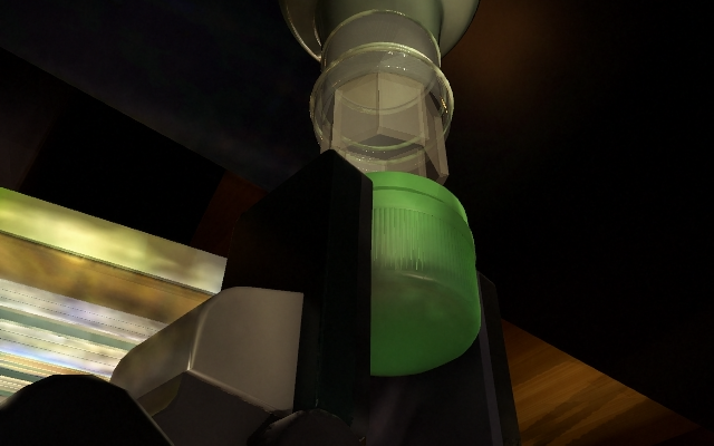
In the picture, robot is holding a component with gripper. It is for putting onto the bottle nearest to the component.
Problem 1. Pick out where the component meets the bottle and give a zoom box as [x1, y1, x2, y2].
[320, 60, 620, 360]
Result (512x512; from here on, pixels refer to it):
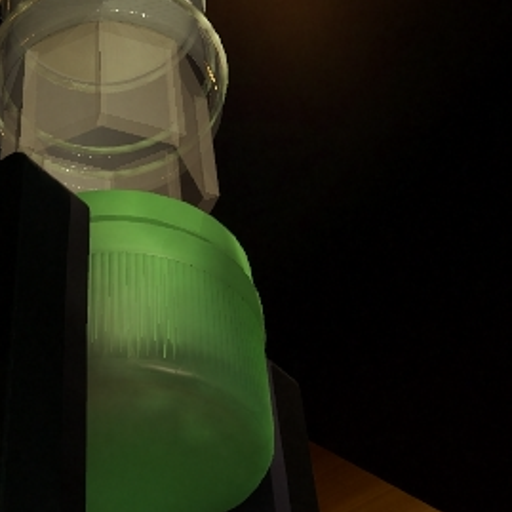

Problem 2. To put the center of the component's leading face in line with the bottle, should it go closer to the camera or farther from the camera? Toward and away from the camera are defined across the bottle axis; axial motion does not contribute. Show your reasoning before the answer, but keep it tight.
Leading end at (111, 290), bottle at (107, 201)
Gap along the axis ≈ 8.5 mm
Pushed straight on, it lands at (110, 225)
Its miss has a component of 23.8 px farther from the camera
Scale that way ≈ 7.78 px/mm
Offset = 23.8 / 7.78 = 3.1 mm
Final answer: closer

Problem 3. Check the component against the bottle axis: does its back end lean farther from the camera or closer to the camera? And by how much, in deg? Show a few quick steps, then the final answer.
Leading end at (111, 290)
10 mm back along its center line: (113, 378)
If it were straight, that would be at (114, 377)
The difference has a component of 1.5 px farther from the camera
At about 7.47 px/mm, that's 1.5 / 7.47 = 0.2 mm
Its back end leans asin(0.2 / 10) = 1° that way, so its leading end points closer to the camera
Final answer: farther, 1°

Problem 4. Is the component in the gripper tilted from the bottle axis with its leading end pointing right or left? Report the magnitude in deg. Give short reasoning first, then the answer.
Leading end at (111, 290)
10 mm back along its center line: (113, 378)
If it were straight, that would be at (114, 377)
The difference has a component of 0.8 px left
At about 11.94 px/mm, that's 0.8 / 11.94 = 0.1 mm
Its back end leans asin(0.1 / 10) = 1° that way, so its leading end points right
Final answer: right, 1°

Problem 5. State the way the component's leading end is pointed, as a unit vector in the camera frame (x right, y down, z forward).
[0.02, -0.74, 0.68]

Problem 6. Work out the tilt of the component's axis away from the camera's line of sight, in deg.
48°

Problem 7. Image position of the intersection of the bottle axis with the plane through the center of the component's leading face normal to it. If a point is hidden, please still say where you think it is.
(108, 266)

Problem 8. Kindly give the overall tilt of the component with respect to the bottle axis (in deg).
1°
